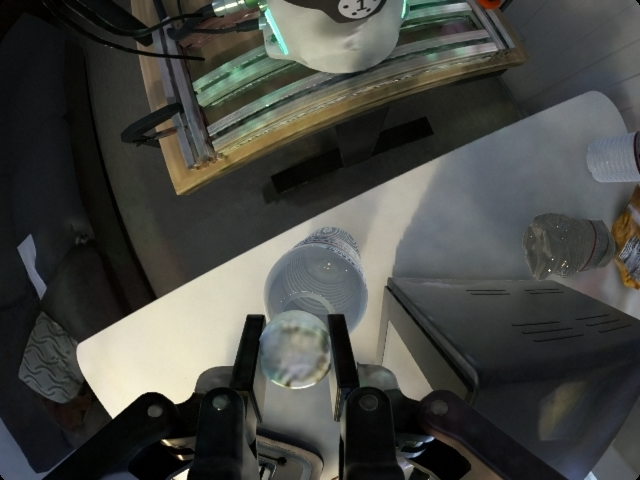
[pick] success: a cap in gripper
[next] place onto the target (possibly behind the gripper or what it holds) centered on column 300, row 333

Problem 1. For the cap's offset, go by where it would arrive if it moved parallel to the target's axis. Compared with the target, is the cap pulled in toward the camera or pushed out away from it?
Pulled in
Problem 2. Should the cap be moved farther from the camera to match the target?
Yes
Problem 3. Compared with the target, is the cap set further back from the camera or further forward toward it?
Further forward
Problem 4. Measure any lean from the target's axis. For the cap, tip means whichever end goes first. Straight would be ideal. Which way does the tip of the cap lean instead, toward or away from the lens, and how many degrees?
Away from the lens, 11°
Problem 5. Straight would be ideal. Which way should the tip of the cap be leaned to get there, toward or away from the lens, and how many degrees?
Toward the lens, 11°
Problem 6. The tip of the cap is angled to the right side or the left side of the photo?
It is angled to the left side.
